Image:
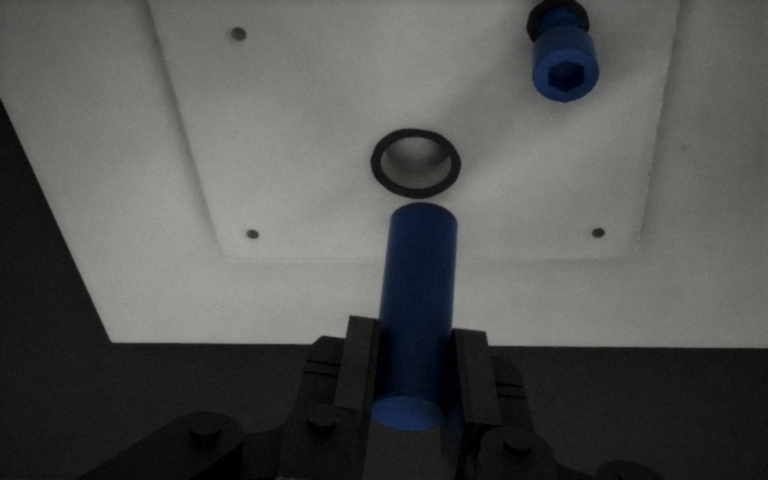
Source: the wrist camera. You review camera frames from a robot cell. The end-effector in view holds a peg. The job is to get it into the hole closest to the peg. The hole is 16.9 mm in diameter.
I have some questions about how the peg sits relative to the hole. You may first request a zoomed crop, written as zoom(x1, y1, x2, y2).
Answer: zoom(250, 80, 640, 470)
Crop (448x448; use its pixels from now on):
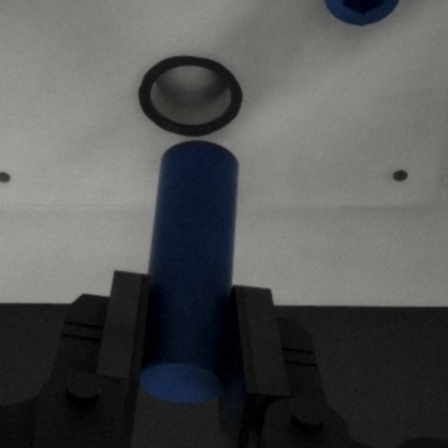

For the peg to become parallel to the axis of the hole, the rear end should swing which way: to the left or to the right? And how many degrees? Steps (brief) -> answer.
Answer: Leading end at (199, 164)
30 mm back along its center line: (188, 287)
If it were straight, that would be at (193, 275)
The difference has a component of 3.6 px to the left
At about 5.37 px/mm, that's 3.6 / 5.37 = 0.7 mm
Its rear end leans asin(0.7 / 30) = 1° that way, so its leading end points to the right
=> Right, 1°

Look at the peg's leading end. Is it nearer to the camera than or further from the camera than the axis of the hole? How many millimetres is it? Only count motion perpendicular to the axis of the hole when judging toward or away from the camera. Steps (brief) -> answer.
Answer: Leading end at (199, 164), hole at (190, 97)
Gap along the axis ≈ 14.2 mm
Pushed straight in, it lands at (202, 118)
Its miss has a component of 20.3 px further from the camera
Scale that way ≈ 3.57 px/mm
Offset = 20.3 / 3.57 = 5.7 mm
=> Further, 5.7 mm

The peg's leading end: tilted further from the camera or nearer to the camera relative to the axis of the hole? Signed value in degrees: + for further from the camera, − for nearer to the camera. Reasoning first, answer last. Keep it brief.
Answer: If it were straight, the peg would be seen about 44° from end-on
It's seen about 51° from end-on
Its rear end leans 51 - 44 = 7° further from the camera, so its leading end points nearer to the camera
=> -7

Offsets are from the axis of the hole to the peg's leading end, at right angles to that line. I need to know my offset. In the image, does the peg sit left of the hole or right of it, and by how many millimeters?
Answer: Right of it, 2.8 mm

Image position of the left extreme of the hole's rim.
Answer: (150, 95)

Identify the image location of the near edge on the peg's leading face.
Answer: (201, 138)

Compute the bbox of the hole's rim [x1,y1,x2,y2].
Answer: [150, 66, 230, 127]

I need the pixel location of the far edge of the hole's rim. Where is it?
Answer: (188, 128)

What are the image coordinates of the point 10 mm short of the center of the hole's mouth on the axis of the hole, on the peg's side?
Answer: (188, 129)

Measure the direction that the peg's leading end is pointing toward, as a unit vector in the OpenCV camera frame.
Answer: [0.09, -0.79, 0.61]
